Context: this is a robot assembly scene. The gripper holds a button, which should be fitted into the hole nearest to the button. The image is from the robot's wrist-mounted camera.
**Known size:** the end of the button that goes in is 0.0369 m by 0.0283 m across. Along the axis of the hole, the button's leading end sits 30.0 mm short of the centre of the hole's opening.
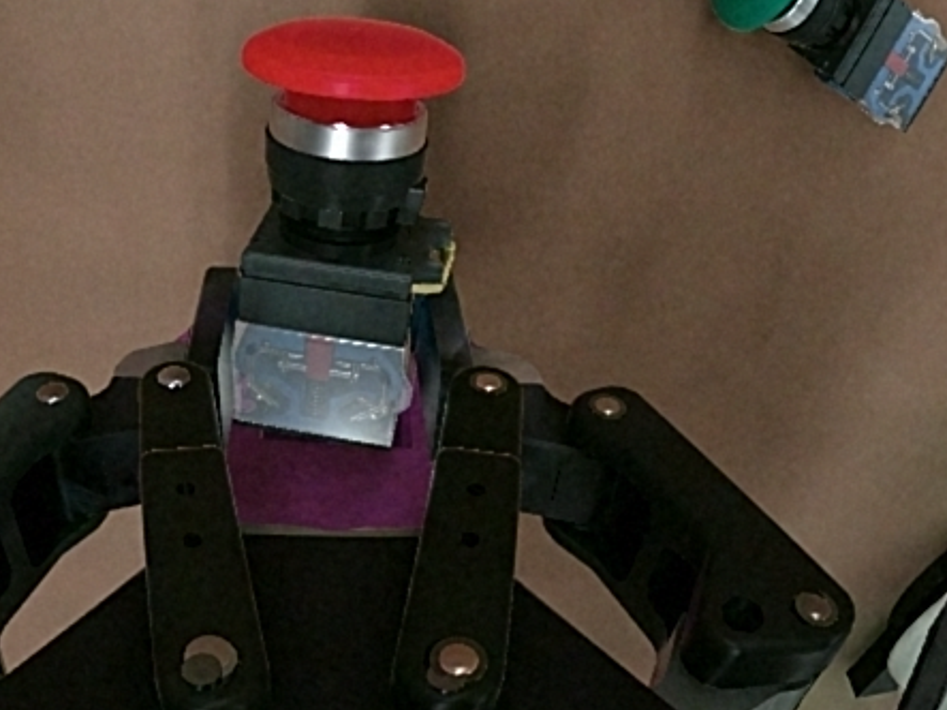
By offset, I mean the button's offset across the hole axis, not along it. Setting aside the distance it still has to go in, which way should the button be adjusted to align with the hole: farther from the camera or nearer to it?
Farther

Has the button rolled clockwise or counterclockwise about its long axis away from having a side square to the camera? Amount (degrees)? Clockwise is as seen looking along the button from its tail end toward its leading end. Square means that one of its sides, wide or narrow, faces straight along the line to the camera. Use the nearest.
7° clockwise

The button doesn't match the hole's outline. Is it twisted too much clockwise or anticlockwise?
clockwise

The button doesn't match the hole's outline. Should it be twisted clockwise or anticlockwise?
anticlockwise

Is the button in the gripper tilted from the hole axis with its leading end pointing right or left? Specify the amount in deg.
1° right

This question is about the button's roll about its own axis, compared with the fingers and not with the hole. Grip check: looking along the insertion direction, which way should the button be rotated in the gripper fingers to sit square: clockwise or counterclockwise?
Counterclockwise

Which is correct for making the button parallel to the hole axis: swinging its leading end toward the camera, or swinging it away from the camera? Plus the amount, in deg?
4° away

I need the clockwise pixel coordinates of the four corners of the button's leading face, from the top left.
(266, 354), (403, 376), (389, 456), (233, 429)

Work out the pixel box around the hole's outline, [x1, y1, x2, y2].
[259, 362, 413, 448]

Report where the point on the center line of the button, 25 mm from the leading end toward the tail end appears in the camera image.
(332, 303)

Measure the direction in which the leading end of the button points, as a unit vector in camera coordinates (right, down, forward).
[-0.06, 0.89, 0.44]

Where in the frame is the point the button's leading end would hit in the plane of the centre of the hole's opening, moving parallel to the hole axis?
(313, 494)
